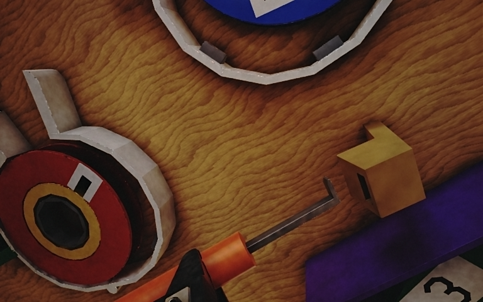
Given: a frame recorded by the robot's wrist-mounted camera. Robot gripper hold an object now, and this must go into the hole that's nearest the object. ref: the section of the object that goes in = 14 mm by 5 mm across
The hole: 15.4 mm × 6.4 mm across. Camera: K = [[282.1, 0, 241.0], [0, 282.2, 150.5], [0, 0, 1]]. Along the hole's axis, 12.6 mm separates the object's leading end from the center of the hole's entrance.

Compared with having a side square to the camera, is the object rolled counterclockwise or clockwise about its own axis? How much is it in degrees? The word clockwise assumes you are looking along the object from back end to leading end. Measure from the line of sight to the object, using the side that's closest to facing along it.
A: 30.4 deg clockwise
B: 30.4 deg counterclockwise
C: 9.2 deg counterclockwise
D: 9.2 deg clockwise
A
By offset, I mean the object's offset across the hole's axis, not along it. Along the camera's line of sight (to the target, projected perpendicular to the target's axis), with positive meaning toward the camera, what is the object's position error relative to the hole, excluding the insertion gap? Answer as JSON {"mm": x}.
{"mm": -2}
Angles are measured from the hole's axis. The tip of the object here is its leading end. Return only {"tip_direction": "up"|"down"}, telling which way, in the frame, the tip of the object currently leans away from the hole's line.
{"tip_direction": "up"}
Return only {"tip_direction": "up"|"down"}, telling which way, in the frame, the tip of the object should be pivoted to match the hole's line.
{"tip_direction": "down"}
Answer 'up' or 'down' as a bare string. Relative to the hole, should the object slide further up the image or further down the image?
down
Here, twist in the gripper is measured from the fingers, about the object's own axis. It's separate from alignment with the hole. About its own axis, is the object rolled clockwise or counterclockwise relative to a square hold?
counterclockwise
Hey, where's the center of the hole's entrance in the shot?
(365, 189)
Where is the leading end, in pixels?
(333, 189)
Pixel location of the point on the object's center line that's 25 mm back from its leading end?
(288, 214)
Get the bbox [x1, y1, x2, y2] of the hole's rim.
[356, 172, 373, 205]
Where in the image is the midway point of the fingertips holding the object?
(199, 262)
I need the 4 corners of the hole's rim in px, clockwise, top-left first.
(356, 172), (363, 176), (373, 205), (366, 200)
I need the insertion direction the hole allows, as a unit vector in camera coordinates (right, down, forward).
[0.91, -0.40, 0.02]
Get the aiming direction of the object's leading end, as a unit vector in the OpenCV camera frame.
[0.87, -0.48, 0.04]
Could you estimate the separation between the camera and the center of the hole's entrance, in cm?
14.6 cm
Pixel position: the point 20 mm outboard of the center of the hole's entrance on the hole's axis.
(326, 206)
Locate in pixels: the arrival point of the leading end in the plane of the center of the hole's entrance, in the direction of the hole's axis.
(357, 178)
